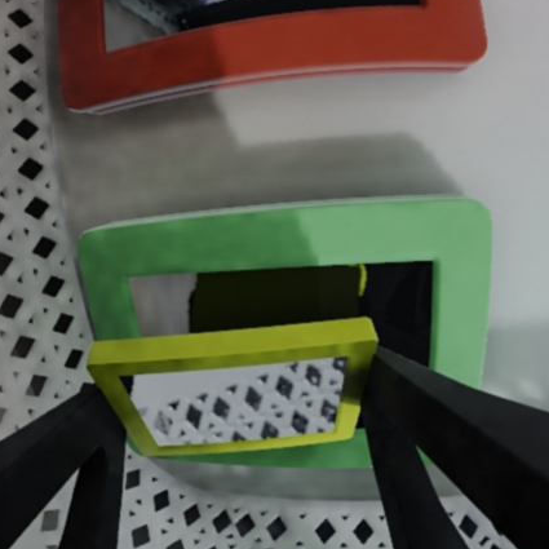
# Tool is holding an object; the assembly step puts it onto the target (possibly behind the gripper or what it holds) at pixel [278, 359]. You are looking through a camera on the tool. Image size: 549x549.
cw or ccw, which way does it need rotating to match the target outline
ccw
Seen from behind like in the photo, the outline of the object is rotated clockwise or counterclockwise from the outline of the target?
clockwise
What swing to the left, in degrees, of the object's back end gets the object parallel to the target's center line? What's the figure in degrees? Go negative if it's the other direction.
22
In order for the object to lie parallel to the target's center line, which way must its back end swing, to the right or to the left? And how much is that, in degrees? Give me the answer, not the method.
left, 22 degrees
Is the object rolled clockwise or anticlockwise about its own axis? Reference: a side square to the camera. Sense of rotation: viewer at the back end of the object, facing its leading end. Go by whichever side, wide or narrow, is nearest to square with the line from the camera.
anticlockwise
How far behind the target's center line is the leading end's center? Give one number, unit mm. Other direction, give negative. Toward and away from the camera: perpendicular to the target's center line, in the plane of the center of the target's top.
2
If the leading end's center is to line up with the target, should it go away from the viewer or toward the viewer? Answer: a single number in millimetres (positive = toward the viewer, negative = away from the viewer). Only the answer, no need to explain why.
2
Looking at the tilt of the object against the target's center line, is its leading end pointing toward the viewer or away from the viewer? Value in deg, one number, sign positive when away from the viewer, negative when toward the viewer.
-20
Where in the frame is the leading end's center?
[237, 389]
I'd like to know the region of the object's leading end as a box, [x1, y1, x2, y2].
[88, 314, 371, 437]
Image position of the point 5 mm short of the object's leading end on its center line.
[238, 409]
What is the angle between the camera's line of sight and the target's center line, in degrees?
29 degrees
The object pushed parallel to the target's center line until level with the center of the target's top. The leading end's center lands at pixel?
[252, 357]
